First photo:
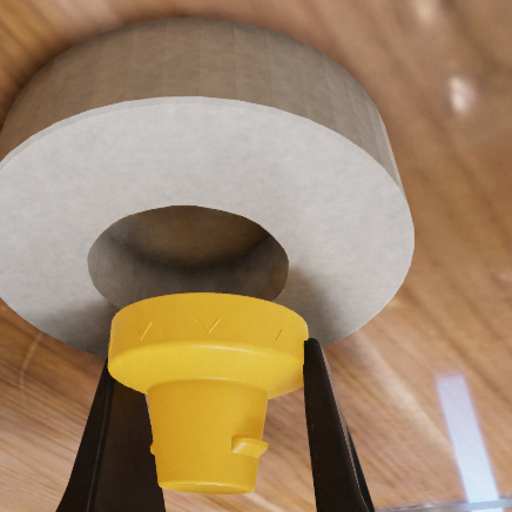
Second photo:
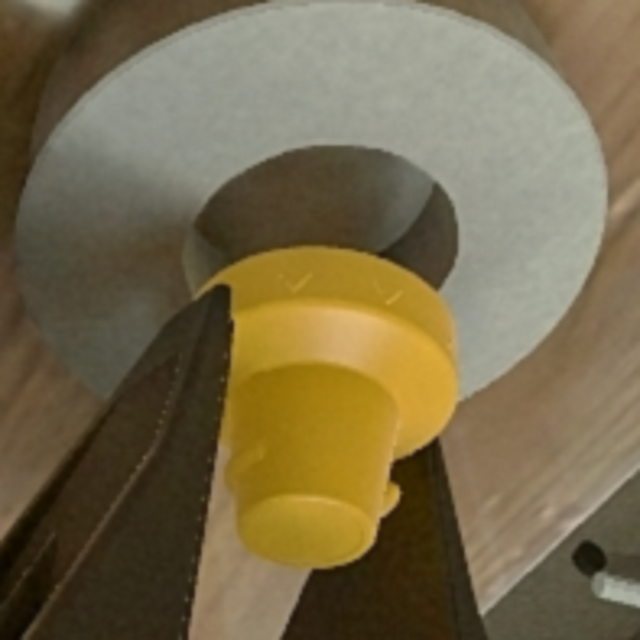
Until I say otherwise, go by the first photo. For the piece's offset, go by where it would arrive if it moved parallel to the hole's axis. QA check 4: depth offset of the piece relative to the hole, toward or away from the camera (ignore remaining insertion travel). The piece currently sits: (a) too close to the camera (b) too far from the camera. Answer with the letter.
b

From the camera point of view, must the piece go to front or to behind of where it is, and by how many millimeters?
To front, 4 mm

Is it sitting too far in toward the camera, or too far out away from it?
Too far out away from it

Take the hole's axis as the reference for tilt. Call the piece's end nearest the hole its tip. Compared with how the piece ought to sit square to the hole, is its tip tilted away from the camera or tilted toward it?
Toward it

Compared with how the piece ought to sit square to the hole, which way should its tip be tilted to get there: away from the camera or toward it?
Away from the camera

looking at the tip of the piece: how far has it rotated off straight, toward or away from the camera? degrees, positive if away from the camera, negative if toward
-11°

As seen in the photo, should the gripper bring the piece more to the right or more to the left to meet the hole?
It should bring it more to the left.

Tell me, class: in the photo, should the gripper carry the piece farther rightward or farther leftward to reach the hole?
It should carry it farther leftward.

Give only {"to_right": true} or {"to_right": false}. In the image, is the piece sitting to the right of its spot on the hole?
{"to_right": true}
